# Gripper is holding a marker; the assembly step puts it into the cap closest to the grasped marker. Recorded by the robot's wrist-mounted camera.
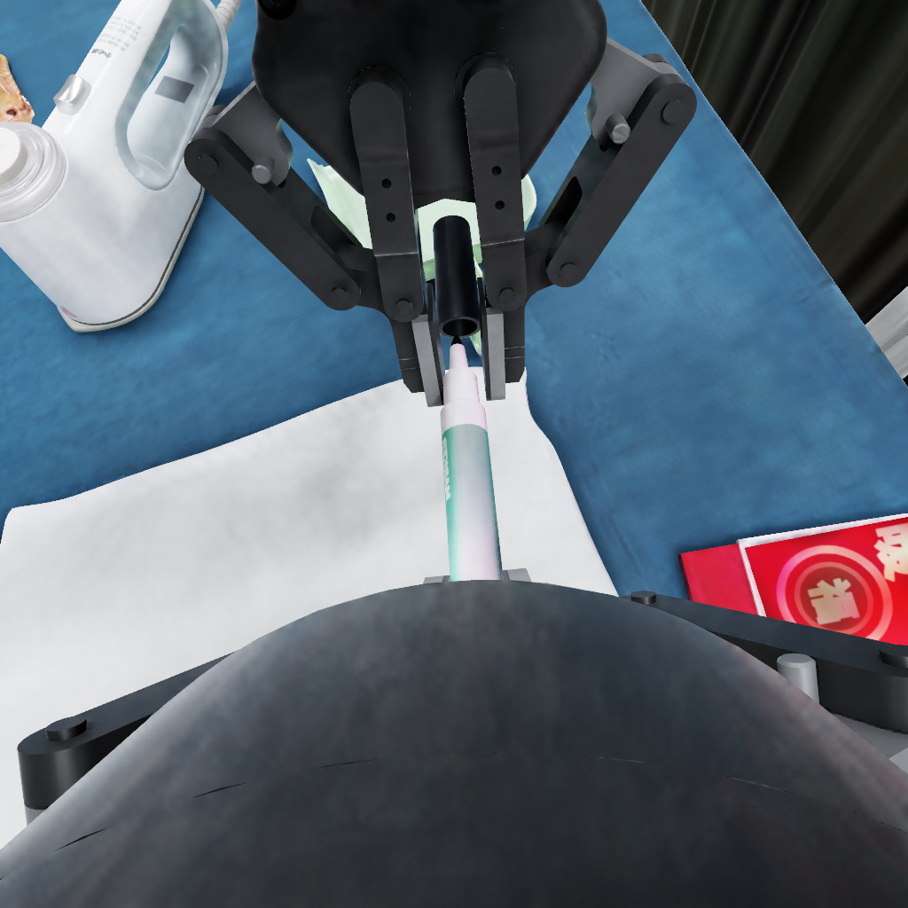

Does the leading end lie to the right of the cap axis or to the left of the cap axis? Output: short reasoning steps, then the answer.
Leading end at (456, 336), cap at (459, 327)
Gap along the axis ≈ 3.0 mm
Pushed straight in, it lands at (455, 328)
Its miss has a component of 4.3 px to the left
Scale that way ≈ 2.81 px/mm
Offset = 4.3 / 2.81 = 1.5 mm
Answer: Left

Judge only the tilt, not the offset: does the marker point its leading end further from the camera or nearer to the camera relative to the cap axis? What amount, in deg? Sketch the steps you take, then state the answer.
If it were straight, the marker would be seen about 62° from end-on
It's seen about 47° from end-on
Its back end leans 62 - 47 = 15° nearer to the camera, so its leading end points further from the camera
Answer: Further, 15 degrees

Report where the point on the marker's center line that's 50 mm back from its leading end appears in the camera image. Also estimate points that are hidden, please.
(466, 453)

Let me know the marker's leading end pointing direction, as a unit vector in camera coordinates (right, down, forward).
[-0.06, -0.83, 0.55]

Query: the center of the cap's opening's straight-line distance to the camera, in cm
24.3 cm

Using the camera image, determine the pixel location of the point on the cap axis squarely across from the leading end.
(460, 335)
